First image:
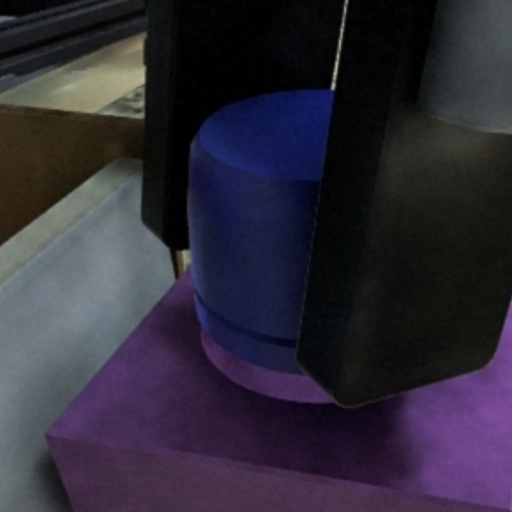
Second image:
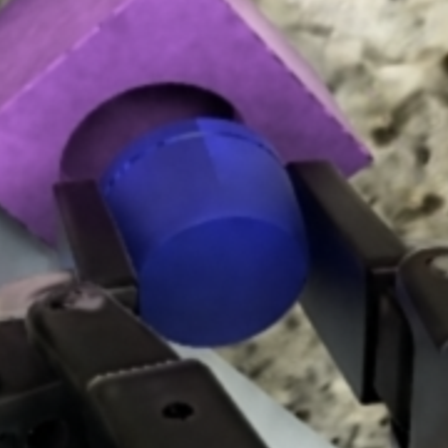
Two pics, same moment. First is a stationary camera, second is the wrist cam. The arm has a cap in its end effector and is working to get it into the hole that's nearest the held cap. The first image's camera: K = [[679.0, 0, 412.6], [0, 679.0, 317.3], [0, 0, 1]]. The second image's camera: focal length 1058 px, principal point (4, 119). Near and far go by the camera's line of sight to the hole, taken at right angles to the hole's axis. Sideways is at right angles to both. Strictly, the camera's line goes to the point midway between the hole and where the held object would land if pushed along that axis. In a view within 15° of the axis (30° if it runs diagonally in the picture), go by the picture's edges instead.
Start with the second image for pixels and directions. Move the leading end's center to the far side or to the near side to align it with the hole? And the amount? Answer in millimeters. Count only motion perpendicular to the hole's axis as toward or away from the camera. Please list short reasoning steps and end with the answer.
The second image: leading end at (188, 197), hole at (156, 167)
The first image: leading end at (330, 297), hole at (327, 319)
Let g be the gap along the axis, d the offset away from the second image's camera, and s the offset to the right in the second image
s ≈ 3.2 mm
In the second image it looks 6.2 mm out along the axis: 0.59 g + 0.8 d - 0.01 s = 6.2
In the first image it looks 2.6 mm out along the axis: 0.8 g - 0.45 d - 0.38 s = 2.6
Solving: g = 6.5 mm, d = 3.0 mm
Answer: near side, 3.0 mm
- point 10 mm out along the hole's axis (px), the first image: (325, 254)
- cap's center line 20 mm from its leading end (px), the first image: (325, 142)
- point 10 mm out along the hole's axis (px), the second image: (168, 202)
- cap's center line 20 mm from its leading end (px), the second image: (218, 277)
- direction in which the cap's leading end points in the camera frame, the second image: [-0.08, -0.53, 0.84]
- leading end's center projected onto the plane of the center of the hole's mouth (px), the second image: (179, 174)
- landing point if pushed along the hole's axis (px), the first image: (332, 339)
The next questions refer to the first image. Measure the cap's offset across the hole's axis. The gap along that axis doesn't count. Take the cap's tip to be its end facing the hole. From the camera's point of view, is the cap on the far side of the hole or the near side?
The near side
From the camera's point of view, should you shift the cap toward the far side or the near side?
The far side
